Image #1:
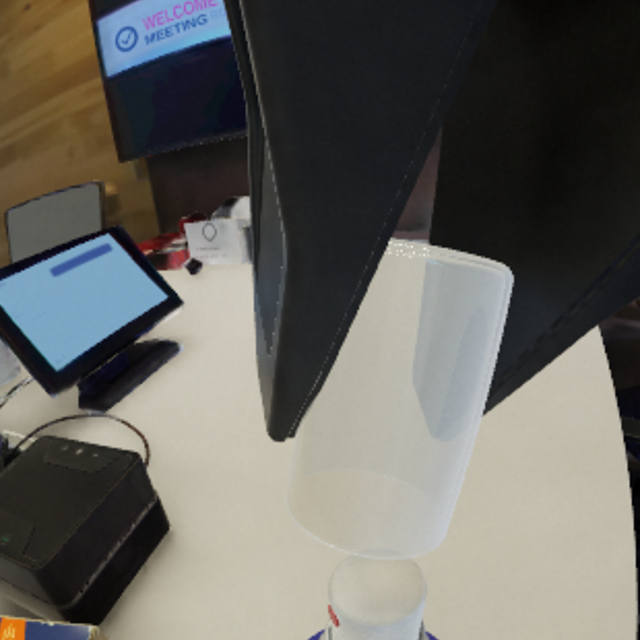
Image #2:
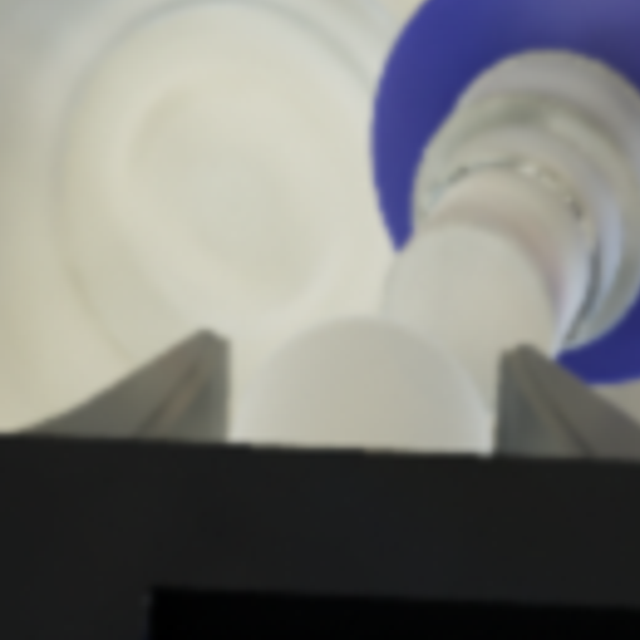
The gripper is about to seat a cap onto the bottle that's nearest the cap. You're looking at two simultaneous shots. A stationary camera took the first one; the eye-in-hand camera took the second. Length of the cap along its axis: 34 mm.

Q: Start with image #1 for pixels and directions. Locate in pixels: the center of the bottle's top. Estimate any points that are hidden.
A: (377, 583)
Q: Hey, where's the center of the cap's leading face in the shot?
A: (367, 508)
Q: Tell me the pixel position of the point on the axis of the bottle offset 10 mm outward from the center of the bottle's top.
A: (379, 546)
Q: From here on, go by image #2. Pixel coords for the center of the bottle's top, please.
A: (465, 322)
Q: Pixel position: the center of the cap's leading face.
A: (361, 461)
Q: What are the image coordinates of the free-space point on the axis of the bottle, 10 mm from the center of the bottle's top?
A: (439, 365)
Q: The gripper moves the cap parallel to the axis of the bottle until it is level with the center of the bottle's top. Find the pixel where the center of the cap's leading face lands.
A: (430, 353)
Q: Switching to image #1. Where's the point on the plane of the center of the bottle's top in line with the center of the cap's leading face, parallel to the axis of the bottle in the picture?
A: (366, 604)
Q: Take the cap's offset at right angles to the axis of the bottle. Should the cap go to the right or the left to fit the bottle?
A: It should go to the right.
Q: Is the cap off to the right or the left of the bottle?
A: It's off to the left.
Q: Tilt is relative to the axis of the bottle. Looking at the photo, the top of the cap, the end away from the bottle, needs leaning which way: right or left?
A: left
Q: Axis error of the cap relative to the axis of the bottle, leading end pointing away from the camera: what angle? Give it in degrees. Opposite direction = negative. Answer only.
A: -13
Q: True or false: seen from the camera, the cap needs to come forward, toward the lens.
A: False
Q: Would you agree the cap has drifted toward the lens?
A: Yes
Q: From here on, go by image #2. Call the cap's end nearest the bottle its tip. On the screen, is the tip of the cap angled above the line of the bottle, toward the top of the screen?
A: No
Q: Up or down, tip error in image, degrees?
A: Down 7°
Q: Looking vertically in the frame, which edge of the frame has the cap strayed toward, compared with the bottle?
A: The bottom edge
